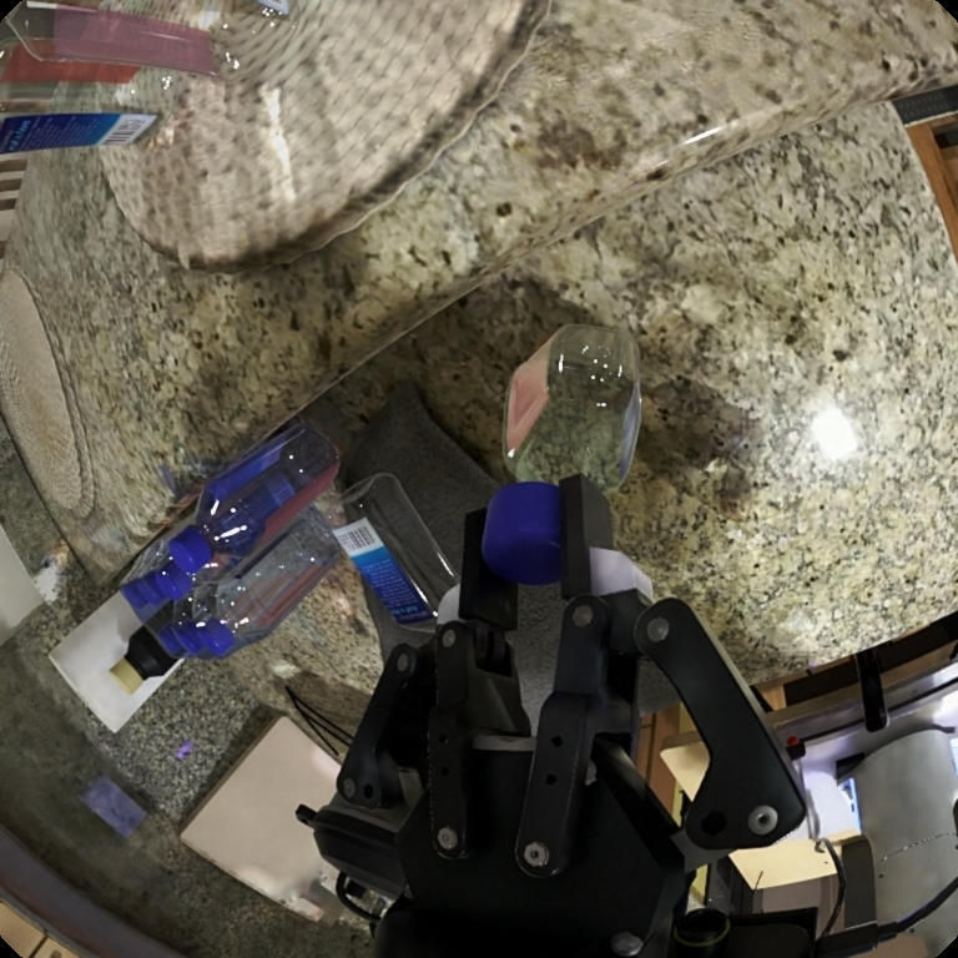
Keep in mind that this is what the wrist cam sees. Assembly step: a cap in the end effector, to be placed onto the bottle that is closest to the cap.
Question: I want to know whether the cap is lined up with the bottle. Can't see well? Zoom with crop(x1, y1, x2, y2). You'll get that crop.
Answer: crop(420, 400, 620, 600)
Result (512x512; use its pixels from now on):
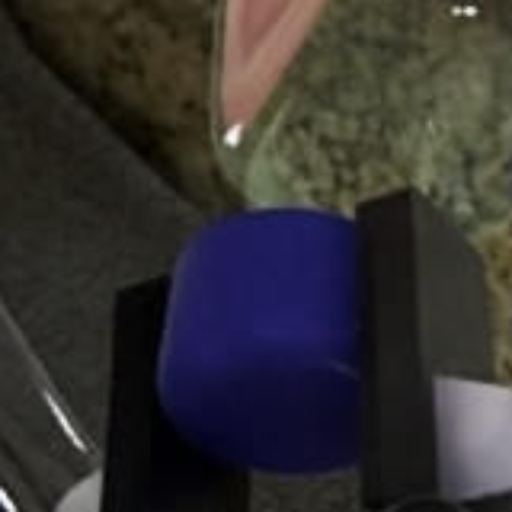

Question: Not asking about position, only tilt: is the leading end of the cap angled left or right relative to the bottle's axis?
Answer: Left

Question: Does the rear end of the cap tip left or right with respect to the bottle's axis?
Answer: Right

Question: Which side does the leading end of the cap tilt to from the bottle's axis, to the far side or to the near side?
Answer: Near side

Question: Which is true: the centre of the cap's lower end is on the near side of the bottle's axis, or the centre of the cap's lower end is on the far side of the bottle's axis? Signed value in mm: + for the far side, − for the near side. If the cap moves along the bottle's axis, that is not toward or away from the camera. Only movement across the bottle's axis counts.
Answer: 1.9

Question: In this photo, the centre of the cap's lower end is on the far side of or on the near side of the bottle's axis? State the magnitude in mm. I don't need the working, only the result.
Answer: 1.9 mm to the far side
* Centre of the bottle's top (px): (333, 198)
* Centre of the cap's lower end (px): (298, 289)
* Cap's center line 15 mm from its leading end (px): (287, 388)
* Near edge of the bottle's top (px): (363, 121)
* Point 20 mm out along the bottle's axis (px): (303, 270)
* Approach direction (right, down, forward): [0.32, -0.45, 0.83]
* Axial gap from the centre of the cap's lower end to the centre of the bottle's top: 21.6 mm
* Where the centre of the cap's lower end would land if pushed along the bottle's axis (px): (331, 210)
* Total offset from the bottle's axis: 1.9 mm
